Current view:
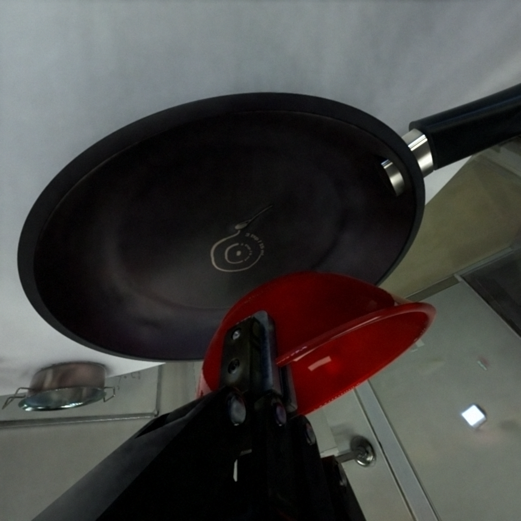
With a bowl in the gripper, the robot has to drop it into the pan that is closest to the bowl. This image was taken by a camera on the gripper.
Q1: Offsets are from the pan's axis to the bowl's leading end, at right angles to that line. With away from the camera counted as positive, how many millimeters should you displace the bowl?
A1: 18.4 mm
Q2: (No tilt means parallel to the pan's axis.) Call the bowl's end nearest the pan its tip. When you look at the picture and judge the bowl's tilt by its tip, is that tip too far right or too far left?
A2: The tip is too far left.
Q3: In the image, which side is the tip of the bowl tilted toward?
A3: Left
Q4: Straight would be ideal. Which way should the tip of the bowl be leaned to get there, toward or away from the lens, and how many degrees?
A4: Toward the lens, 3°
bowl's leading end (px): (279, 315)
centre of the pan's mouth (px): (253, 294)
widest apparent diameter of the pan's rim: 389 px
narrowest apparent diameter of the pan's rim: 234 px
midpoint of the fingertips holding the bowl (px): (255, 326)
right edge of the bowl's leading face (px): (333, 289)
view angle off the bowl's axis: 64°
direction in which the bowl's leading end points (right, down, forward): [-0.38, -0.67, 0.64]
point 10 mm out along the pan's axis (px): (256, 303)
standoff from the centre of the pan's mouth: 35.1 mm
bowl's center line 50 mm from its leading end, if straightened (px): (303, 385)
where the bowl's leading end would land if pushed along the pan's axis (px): (267, 278)
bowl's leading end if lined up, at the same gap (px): (264, 329)
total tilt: 8°
